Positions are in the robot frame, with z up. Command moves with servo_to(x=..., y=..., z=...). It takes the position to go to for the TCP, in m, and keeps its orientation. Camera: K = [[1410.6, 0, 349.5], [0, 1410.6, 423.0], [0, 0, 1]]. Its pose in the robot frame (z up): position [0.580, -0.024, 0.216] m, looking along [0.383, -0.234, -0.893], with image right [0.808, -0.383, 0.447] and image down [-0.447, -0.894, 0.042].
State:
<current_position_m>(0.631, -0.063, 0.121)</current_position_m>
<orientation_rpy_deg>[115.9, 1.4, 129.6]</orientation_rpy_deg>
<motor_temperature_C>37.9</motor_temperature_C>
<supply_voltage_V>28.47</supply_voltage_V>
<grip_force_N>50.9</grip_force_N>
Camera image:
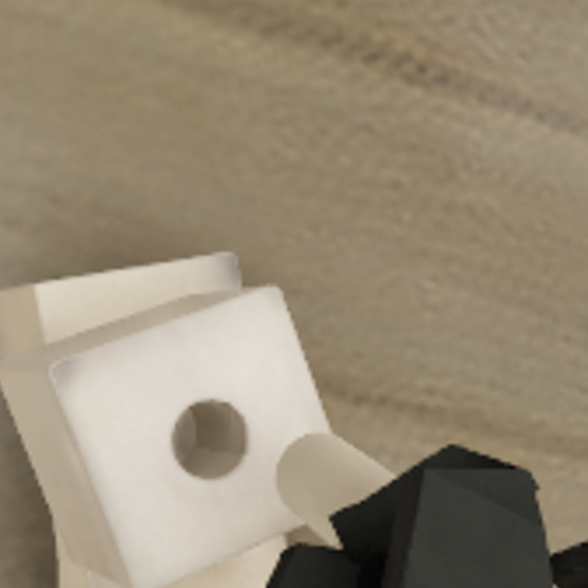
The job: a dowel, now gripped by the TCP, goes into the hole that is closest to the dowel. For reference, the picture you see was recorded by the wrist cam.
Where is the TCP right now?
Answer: (0.631, -0.063, 0.121)
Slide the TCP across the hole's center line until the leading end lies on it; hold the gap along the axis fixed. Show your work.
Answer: Now at (0.631, -0.063, 0.121)
Move by (-0.003, 0.004, 0.000)
x: 0.631 - 0.003 = 0.628
y: -0.063 + 0.004 = -0.059
z: 0.121 + 0.000 = 0.121
Answer: servo_to(x=0.628, y=-0.059, z=0.121)
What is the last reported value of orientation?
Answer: [115.9, 1.4, 129.6]
